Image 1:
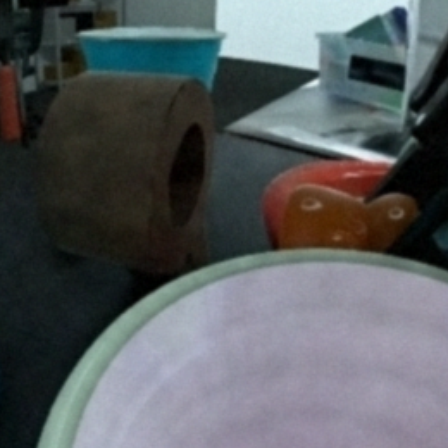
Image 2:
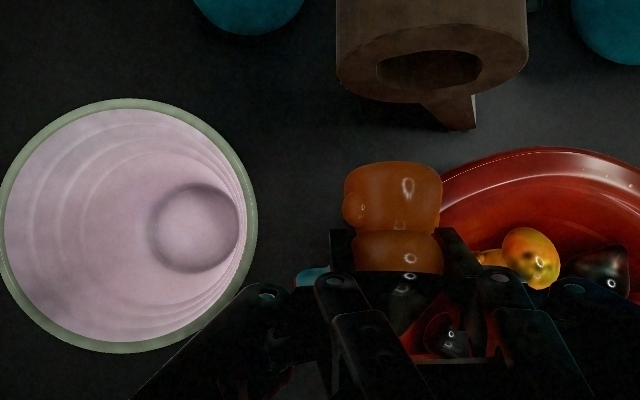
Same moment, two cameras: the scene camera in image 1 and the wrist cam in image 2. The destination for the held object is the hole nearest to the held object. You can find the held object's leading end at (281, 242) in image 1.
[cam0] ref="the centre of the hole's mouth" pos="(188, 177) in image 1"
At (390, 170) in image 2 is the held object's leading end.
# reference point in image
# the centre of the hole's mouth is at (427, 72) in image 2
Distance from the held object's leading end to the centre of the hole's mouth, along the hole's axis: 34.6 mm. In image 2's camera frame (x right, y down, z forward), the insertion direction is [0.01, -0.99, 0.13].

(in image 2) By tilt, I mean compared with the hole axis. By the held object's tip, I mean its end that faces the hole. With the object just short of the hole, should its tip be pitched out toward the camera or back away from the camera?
Out toward the camera

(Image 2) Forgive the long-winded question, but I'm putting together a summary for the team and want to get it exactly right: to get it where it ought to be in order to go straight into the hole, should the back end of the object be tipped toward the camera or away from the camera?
Away

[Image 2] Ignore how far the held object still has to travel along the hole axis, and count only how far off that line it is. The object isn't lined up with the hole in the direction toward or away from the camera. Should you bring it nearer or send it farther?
Nearer

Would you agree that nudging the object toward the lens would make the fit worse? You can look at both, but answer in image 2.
No

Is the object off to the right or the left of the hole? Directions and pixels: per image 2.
It's off to the left.

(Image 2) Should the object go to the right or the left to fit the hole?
It should go to the right.
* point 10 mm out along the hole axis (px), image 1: (217, 181)
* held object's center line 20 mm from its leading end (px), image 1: (345, 247)
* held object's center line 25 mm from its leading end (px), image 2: (391, 234)
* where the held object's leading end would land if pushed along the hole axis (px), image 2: (389, 83)
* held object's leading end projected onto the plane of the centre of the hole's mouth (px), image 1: (176, 222)
